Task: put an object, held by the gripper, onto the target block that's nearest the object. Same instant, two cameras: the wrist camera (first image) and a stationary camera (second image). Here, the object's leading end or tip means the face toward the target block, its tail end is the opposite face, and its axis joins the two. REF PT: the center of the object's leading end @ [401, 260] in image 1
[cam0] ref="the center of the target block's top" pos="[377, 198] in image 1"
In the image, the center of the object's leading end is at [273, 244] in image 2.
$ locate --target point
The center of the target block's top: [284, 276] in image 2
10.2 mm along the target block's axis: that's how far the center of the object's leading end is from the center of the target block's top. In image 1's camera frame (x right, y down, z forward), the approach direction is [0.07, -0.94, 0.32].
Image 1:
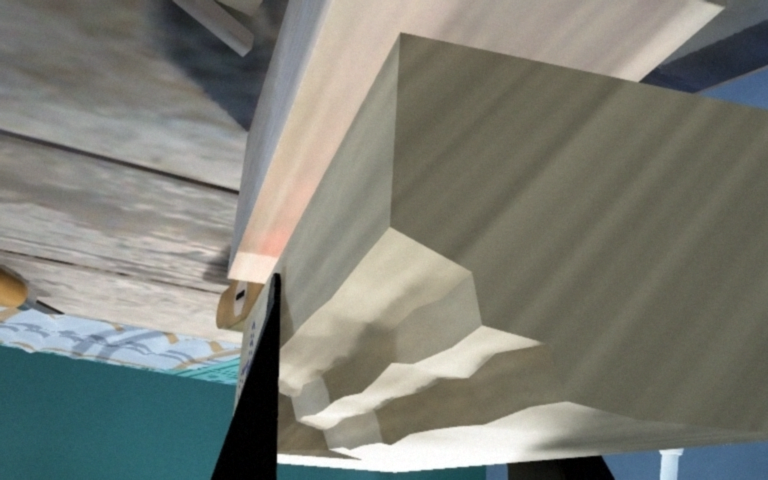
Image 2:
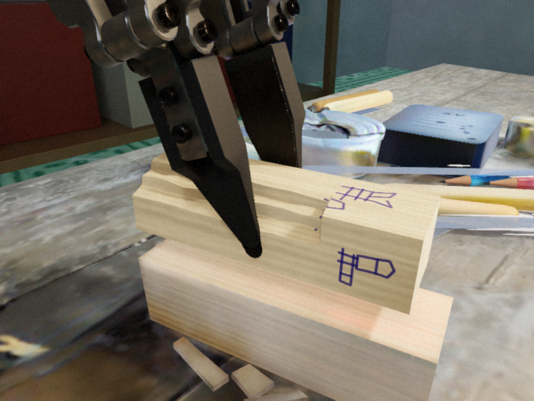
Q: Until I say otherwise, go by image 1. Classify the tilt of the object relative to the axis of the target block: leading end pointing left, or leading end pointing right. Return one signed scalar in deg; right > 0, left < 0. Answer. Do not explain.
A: 0
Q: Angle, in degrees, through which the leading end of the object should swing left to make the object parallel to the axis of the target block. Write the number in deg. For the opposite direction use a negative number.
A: 0
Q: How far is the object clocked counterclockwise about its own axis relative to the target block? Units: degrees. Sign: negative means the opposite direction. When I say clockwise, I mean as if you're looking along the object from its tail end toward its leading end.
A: 0
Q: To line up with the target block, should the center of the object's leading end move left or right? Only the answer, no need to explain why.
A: Left
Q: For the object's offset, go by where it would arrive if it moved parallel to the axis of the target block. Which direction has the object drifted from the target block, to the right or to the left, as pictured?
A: It has drifted to the right.
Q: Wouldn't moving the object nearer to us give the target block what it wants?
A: No
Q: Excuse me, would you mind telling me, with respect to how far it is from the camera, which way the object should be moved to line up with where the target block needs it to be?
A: Farther from the camera
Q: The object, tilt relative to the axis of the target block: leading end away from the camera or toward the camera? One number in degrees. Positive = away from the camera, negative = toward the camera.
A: 0
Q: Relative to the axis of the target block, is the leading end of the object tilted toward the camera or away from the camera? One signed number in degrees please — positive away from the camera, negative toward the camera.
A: 0
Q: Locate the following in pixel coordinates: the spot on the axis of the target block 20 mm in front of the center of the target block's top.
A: [366, 341]
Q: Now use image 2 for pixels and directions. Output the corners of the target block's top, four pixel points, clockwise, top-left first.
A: [137, 258], [189, 221], [454, 297], [438, 364]
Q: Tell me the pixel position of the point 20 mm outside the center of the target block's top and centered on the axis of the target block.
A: [285, 226]
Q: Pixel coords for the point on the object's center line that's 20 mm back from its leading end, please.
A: [274, 192]
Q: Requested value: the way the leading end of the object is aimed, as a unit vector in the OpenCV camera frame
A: [-0.01, 0.90, 0.44]
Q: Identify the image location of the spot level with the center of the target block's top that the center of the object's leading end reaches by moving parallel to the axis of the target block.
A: [273, 268]
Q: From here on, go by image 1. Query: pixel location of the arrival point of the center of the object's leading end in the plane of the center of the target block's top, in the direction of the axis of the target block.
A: [406, 187]
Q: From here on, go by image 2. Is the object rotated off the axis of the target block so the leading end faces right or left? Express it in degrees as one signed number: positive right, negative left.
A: 0
